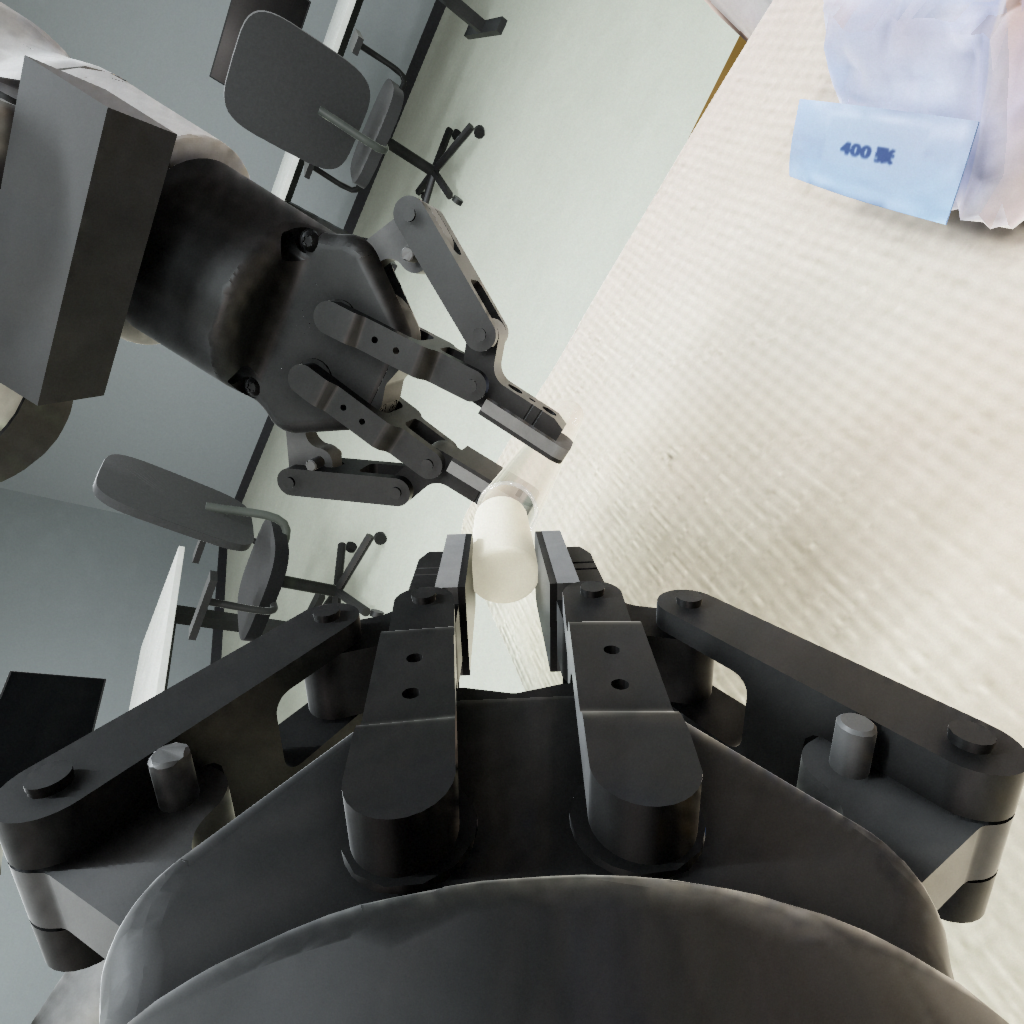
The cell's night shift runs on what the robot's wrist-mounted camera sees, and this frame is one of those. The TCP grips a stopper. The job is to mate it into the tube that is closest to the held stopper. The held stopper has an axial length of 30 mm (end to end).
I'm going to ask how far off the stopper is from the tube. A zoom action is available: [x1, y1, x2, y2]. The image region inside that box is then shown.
[430, 470, 570, 610]
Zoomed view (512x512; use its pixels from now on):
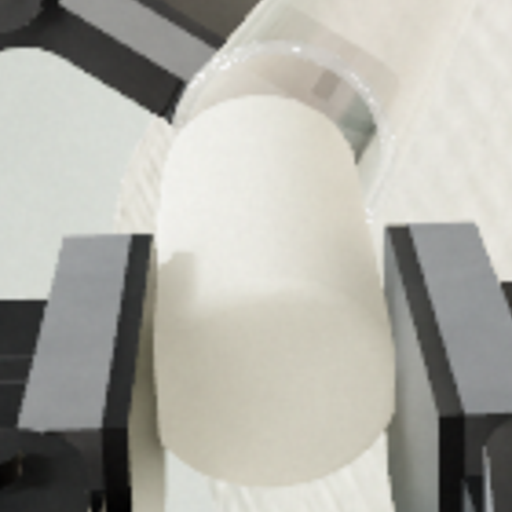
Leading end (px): (259, 172)
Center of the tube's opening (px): (281, 153)
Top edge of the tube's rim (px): (281, 56)
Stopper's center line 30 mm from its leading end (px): (270, 395)
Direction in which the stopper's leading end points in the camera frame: [-0.04, -0.53, 0.84]
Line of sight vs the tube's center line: 21.8°
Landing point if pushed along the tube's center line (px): (276, 146)
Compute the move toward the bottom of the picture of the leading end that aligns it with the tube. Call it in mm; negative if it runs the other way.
0.6
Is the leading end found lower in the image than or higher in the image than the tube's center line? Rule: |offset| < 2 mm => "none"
none
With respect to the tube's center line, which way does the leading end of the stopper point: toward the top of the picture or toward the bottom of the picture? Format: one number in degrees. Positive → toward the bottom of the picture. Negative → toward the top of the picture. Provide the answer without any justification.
-13.8
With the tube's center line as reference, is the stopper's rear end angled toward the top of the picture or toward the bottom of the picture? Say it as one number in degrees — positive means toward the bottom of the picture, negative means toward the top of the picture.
13.8
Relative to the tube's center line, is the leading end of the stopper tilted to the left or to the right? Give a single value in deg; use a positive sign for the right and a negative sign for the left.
-13.2
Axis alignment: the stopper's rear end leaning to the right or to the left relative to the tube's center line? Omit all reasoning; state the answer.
Right
